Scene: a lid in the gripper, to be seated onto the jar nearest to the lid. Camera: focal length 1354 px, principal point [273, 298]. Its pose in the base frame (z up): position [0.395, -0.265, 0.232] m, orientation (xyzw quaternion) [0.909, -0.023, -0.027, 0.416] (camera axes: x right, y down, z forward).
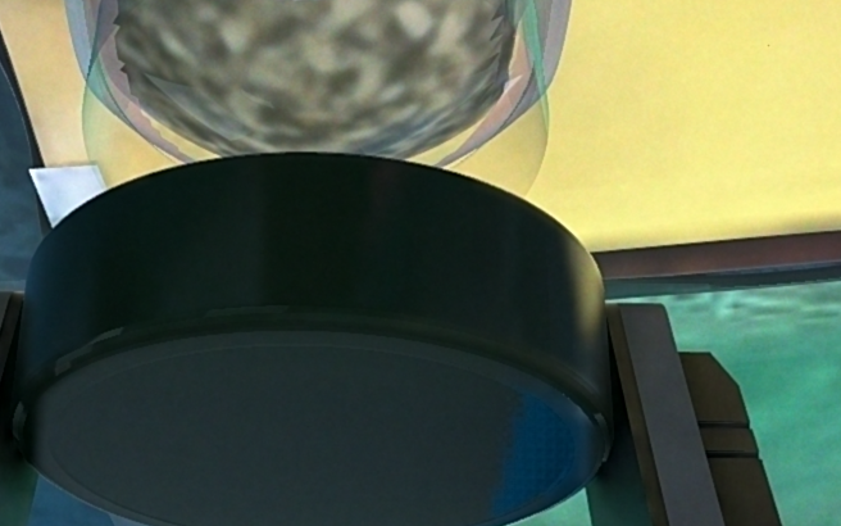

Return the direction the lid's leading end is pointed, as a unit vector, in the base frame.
[0.02, 0.21, -0.98]
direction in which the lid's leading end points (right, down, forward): [0.04, -0.88, 0.48]
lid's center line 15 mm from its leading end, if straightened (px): [311, 417]
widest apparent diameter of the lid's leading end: 576 px
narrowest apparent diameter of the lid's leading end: 274 px
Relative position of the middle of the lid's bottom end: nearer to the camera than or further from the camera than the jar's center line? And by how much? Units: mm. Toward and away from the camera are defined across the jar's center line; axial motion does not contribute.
nearer, 0.4 mm
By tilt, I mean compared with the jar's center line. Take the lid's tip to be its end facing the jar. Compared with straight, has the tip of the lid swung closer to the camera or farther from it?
closer
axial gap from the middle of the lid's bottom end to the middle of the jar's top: 39.6 mm
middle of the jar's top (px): [314, 85]
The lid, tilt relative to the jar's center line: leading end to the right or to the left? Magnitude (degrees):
right, 1 deg
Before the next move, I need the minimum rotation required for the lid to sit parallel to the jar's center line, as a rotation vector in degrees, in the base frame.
[-12, 1, 0]
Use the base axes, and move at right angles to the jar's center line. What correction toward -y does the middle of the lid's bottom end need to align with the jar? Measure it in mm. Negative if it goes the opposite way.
0.4
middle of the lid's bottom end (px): [312, 310]
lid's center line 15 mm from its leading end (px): [309, 431]
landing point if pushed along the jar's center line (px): [316, 83]
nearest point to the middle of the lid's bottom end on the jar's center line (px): [310, 312]
